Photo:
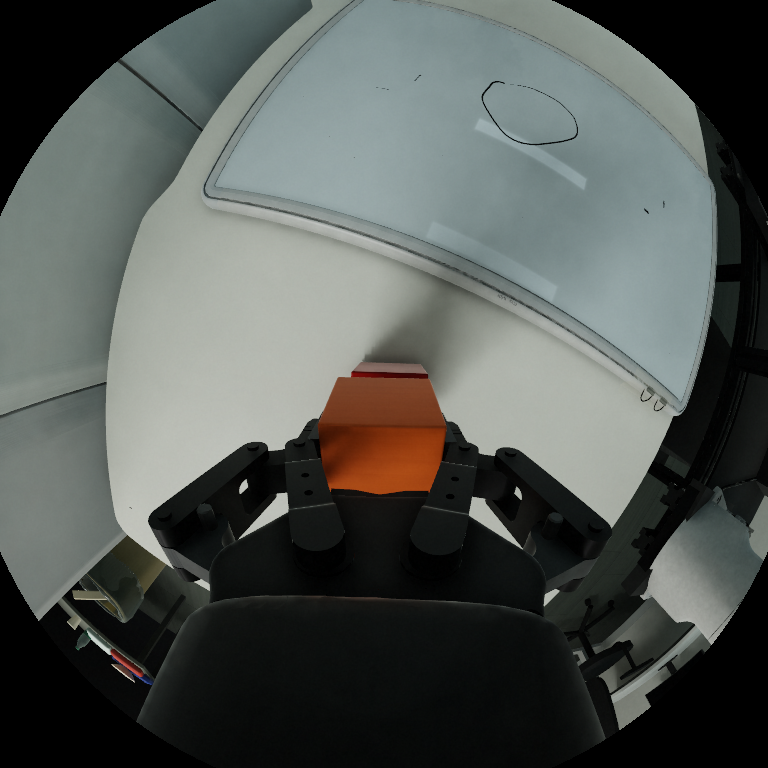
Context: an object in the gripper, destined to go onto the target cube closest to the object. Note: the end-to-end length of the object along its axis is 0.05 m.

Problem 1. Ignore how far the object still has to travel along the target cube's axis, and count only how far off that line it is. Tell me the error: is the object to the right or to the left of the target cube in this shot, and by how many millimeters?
To the left, 2.9 millimeters
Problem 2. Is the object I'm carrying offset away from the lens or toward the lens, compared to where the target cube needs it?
It's offset toward the lens.
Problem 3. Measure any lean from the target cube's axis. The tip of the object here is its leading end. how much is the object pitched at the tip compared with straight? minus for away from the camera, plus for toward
+11.3°
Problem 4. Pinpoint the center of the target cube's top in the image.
[388, 410]
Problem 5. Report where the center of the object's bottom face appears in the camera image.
[383, 417]
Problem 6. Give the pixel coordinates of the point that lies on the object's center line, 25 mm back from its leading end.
[382, 442]
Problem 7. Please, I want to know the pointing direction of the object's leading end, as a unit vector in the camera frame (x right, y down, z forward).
[0.01, -0.39, 0.92]
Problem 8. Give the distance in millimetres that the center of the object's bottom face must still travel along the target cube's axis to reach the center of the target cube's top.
25.8 mm
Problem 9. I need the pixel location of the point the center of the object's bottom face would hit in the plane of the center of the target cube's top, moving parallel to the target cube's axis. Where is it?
[384, 405]
